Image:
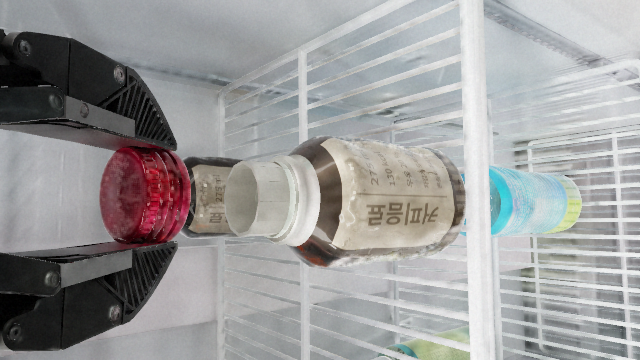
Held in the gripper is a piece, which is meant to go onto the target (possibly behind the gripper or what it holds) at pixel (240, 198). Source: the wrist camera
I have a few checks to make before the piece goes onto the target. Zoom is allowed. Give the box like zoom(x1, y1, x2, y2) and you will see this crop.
zoom(90, 50, 340, 300)
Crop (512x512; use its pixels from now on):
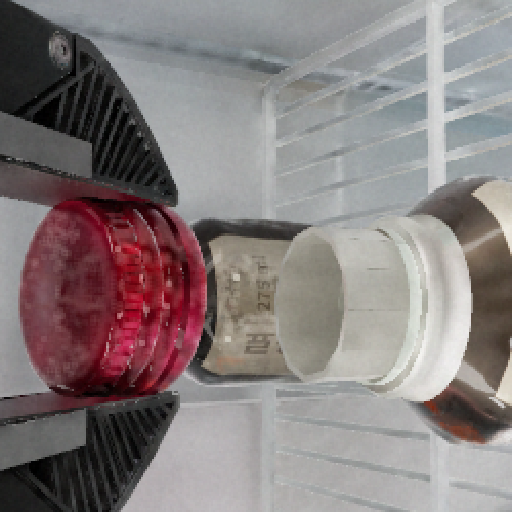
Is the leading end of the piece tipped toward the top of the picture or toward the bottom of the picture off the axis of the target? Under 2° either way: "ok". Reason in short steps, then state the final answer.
Leading end at x=153, y=299
10 mm back along its center line: x=107, y=297
If it were straight, that would be at x=102, y=298
The difference has a component of 0.3 px toward the top of the picture
At about 5.18 px/mm, that's 0.3 / 5.18 = 0.1 mm
Its rear end leans asin(0.1 / 10) = 1° that way, so its leading end points toward the bottom of the picture
Answer: ok
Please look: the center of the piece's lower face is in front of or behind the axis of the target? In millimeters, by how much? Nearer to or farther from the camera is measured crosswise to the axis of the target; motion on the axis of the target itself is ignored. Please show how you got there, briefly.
Leading end at x=153, y=299, target at x=308, y=304
Gap along the axis ≈ 29.5 mm
Pushed straight on, it lands at x=287, y=301
Its miss has a component of 21.0 px away from the viewer
Scale that way ≈ 2.14 px/mm
Offset = 21.0 / 2.14 = 9.8 mm
Answer: behind, 9.8 mm
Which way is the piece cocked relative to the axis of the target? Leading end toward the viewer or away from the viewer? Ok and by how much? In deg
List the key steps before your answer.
If it were straight, the piece would be seen about 71° from end-on
It's seen about 57° from end-on
Its rear end leans 71 - 57 = 14° toward the viewer, so its leading end points away from the viewer
Answer: away, 14°
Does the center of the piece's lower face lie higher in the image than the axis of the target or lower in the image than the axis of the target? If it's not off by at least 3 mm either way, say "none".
none
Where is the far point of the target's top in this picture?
x=274, y=303
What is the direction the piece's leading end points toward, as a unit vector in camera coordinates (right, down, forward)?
[0.61, 0.05, 0.79]
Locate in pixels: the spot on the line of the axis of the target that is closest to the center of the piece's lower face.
x=171, y=302
